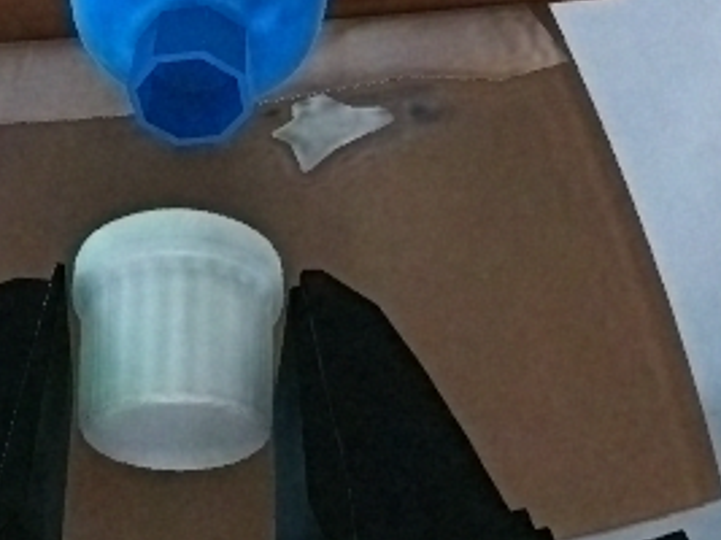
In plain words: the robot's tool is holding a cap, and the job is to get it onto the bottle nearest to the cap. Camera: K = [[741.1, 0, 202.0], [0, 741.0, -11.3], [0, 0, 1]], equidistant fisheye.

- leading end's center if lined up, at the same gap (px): (172, 272)
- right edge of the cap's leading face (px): (279, 273)
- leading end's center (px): (178, 270)
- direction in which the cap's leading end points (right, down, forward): [-0.01, -0.53, 0.85]
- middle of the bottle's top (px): (190, 100)
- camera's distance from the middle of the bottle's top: 12.0 cm
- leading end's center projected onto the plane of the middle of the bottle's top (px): (195, 97)
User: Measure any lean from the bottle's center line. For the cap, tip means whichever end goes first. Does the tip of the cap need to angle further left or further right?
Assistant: Further right
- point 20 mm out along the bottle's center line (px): (180, 191)
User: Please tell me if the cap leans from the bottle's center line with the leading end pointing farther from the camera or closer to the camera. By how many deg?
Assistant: 0 degrees
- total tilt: 4 degrees
